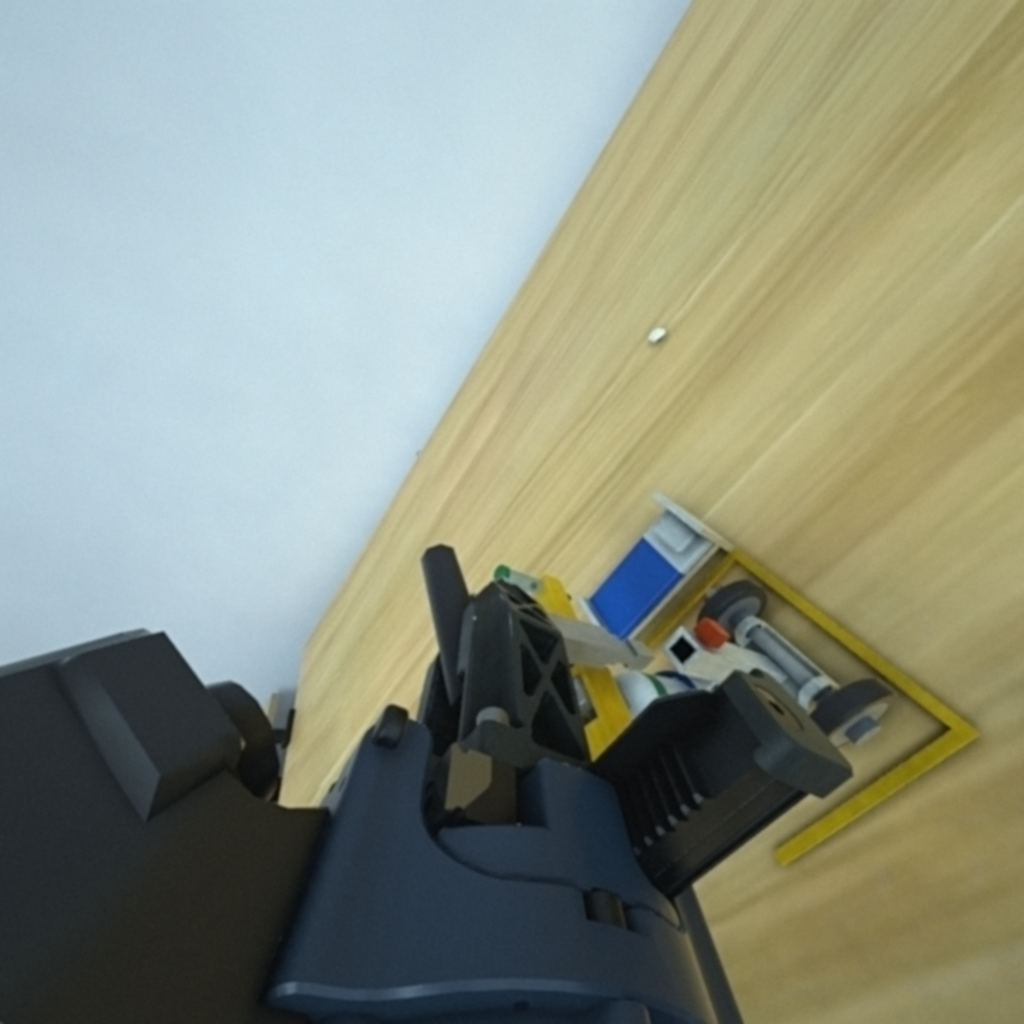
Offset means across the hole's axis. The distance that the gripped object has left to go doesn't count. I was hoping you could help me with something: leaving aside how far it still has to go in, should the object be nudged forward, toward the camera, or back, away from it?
forward
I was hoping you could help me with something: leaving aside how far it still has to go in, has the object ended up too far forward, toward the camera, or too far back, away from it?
back
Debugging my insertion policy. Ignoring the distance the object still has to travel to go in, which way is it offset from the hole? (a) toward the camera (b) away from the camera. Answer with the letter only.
b
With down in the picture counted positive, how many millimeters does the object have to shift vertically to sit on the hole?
-7 mm
